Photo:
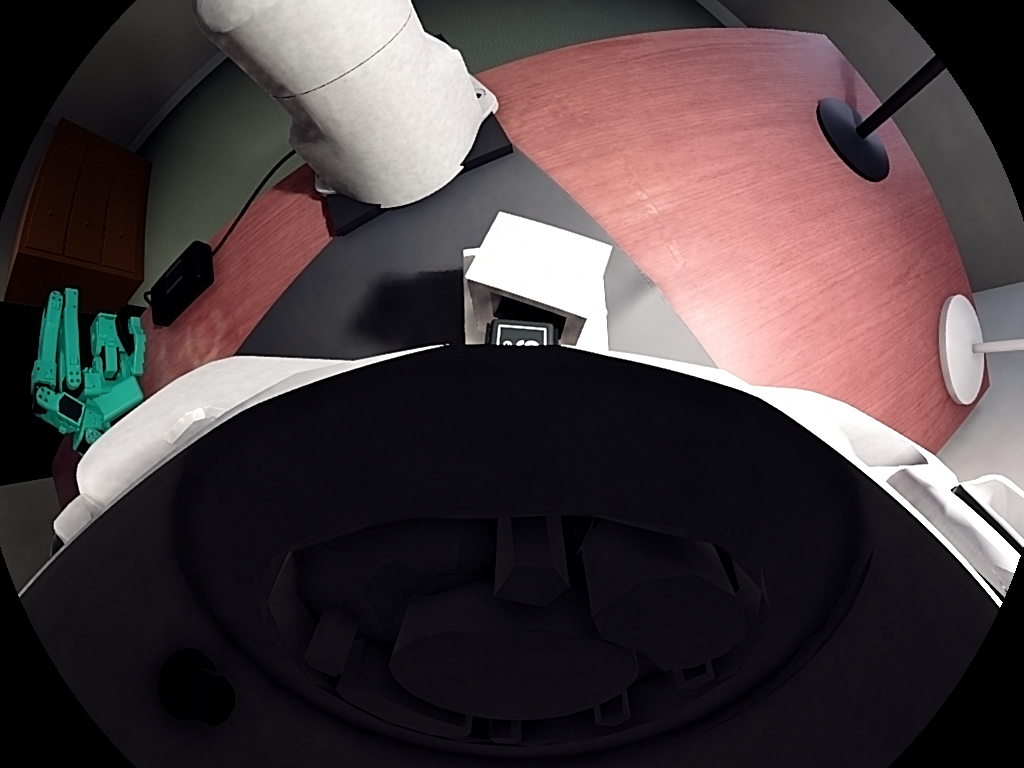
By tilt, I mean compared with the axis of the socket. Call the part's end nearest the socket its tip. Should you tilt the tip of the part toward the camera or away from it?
toward

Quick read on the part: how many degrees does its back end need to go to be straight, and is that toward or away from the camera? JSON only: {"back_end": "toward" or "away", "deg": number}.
{"back_end": "away", "deg": 17}

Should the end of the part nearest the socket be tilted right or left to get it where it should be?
right

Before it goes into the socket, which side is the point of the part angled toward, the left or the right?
It's angled toward the left.
